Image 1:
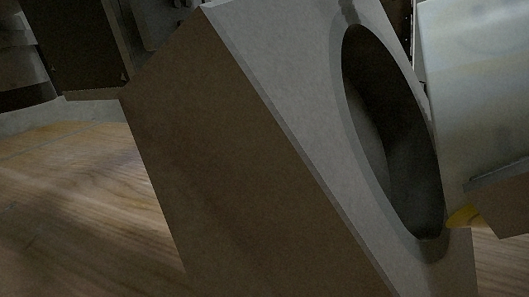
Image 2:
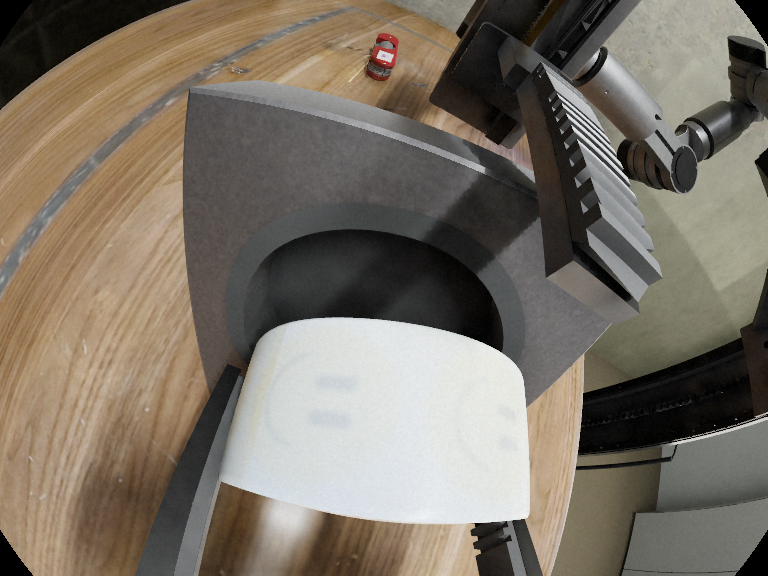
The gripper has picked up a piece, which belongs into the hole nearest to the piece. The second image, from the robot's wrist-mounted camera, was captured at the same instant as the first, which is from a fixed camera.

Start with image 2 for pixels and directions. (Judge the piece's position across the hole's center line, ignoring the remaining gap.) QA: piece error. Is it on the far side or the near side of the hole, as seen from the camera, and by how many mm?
Far side, 5.0 mm
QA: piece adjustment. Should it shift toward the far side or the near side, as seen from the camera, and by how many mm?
Near side, 5.0 mm
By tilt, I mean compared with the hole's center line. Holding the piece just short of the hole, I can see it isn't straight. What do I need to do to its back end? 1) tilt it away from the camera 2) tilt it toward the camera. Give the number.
2
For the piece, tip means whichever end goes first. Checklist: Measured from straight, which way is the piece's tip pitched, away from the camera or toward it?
The tip is pitched 15° toward the camera.
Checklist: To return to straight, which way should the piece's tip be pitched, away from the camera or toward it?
The tip should be pitched 15° away from the camera.
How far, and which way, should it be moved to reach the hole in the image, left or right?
6.3 mm left
